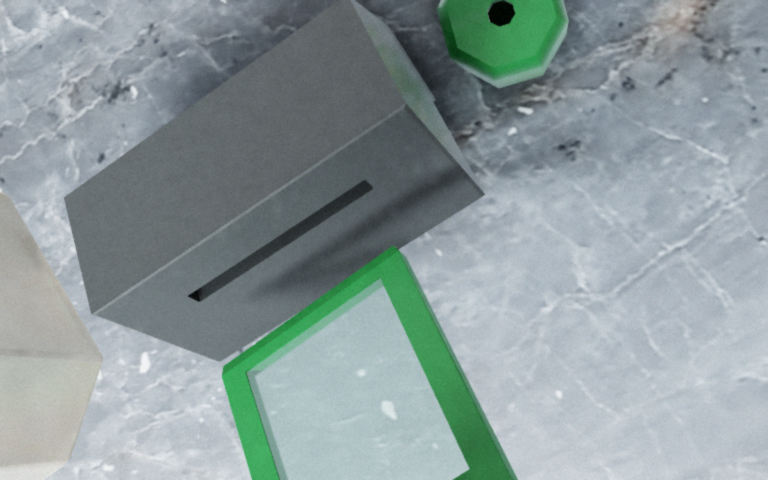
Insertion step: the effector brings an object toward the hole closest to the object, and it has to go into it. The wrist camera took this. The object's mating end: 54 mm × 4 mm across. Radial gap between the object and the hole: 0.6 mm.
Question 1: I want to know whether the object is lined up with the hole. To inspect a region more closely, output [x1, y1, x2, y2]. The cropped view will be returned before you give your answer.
[60, 60, 480, 480]
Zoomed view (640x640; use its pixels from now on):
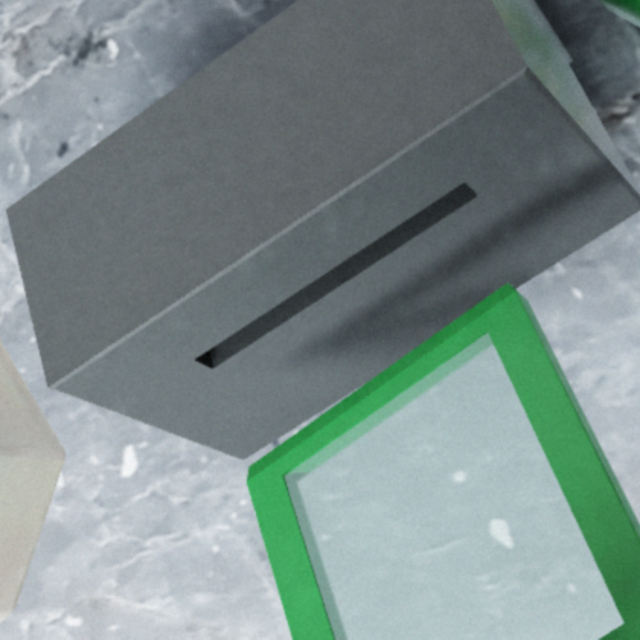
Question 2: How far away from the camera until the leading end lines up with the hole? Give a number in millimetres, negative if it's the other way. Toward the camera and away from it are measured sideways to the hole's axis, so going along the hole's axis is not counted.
-0.4
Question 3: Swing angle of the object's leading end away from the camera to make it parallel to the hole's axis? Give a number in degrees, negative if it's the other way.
-6
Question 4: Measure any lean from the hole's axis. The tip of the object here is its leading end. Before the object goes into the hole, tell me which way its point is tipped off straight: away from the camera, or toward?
Away
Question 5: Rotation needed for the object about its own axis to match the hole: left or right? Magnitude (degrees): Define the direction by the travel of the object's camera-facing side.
Right, 2°
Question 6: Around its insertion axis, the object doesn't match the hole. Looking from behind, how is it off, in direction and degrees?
Counter-clockwise by 2°
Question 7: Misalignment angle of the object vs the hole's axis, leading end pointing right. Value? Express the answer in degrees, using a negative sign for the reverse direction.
0
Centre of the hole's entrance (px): [333, 279]
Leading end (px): [378, 378]
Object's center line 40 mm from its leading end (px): [464, 599]
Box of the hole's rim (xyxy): [193, 182, 479, 368]
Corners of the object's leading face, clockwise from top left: [245, 465], [506, 280], [516, 288], [258, 471]
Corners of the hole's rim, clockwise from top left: [193, 360], [464, 182], [479, 195], [212, 368]
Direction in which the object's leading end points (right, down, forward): [-0.35, -0.72, 0.60]
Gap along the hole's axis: 20.2 mm
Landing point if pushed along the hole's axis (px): [338, 278]
